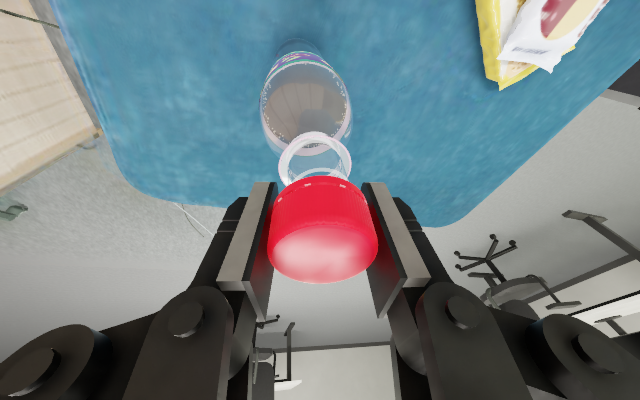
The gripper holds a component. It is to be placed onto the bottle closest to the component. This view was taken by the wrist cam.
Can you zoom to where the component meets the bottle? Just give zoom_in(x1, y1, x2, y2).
zoom_in(220, 90, 420, 290)
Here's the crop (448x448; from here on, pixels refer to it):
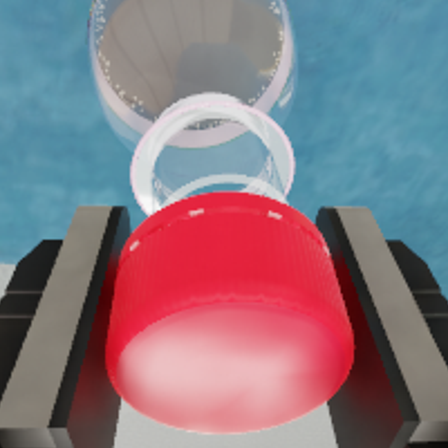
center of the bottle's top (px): (223, 233)
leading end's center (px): (225, 278)
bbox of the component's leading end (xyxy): [118, 191, 329, 342]
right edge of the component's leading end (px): (329, 265)
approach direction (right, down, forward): [-0.11, -0.68, 0.72]
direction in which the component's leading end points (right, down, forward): [-0.05, -0.65, 0.76]
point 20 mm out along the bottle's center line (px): (238, 324)

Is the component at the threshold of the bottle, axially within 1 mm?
no
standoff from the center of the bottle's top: 14.5 mm
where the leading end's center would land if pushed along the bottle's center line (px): (215, 215)

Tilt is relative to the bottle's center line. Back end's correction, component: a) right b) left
a

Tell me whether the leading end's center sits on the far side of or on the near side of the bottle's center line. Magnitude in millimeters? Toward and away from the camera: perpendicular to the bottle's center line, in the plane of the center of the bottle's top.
4.2 mm to the near side

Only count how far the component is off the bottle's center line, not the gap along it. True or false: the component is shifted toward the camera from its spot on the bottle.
True

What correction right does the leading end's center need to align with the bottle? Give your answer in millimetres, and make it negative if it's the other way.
0.9

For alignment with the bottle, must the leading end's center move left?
no

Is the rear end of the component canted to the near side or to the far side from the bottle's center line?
near side

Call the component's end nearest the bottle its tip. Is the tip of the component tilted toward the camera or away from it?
away
